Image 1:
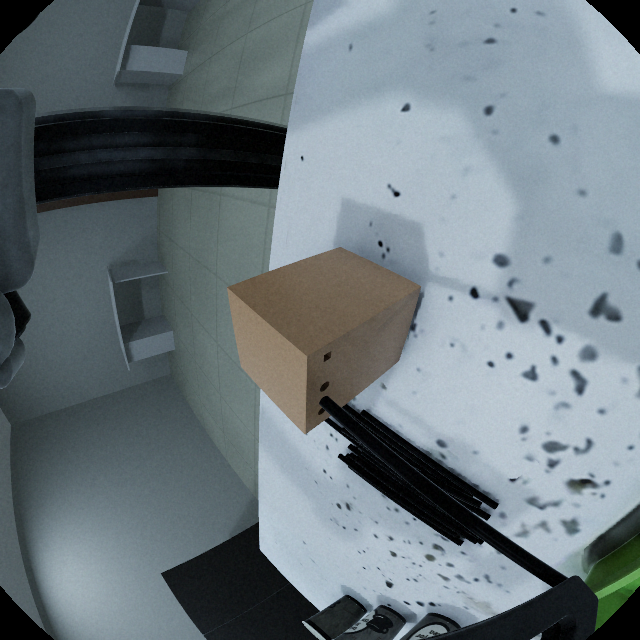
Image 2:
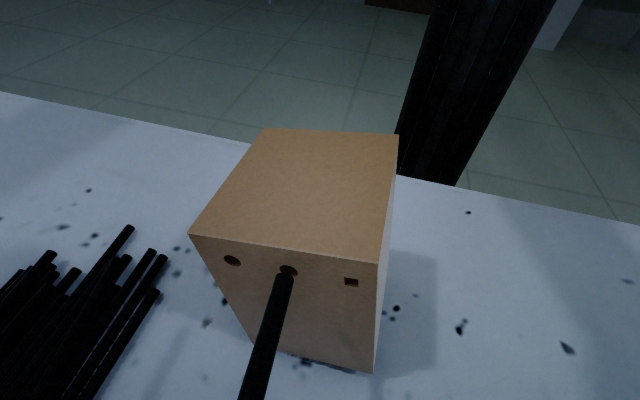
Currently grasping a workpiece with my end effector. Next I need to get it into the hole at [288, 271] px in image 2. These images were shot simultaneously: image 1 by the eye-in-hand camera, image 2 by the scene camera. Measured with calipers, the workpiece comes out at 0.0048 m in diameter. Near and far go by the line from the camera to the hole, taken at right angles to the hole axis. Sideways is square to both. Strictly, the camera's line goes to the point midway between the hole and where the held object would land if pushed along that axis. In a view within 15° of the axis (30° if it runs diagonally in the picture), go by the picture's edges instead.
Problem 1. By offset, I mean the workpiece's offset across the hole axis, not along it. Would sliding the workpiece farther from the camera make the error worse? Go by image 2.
No

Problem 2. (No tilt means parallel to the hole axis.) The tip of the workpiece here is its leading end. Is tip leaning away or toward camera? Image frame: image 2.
away

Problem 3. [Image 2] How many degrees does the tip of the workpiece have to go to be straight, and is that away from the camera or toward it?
7°, toward the camera

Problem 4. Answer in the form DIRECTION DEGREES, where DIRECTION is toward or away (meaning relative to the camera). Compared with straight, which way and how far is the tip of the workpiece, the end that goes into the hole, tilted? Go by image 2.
away 7

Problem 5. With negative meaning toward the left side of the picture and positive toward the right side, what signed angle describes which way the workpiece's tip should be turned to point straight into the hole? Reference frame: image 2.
+5°

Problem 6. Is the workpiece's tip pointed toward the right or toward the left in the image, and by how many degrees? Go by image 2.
Toward the left, 5°
